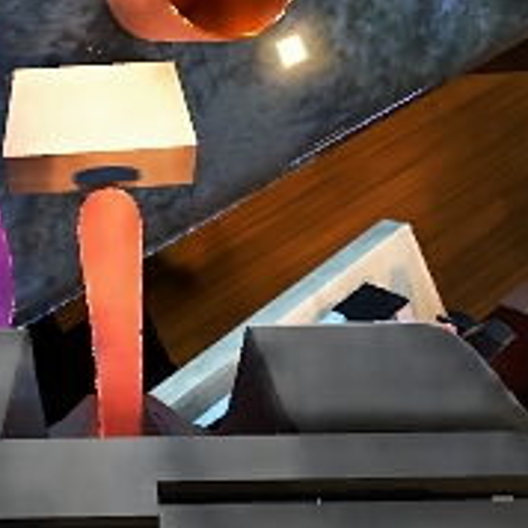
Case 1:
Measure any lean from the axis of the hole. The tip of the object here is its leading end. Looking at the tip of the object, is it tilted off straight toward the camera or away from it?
Toward
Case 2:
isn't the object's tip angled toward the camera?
yes
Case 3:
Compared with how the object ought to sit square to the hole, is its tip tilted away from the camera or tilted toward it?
Toward it
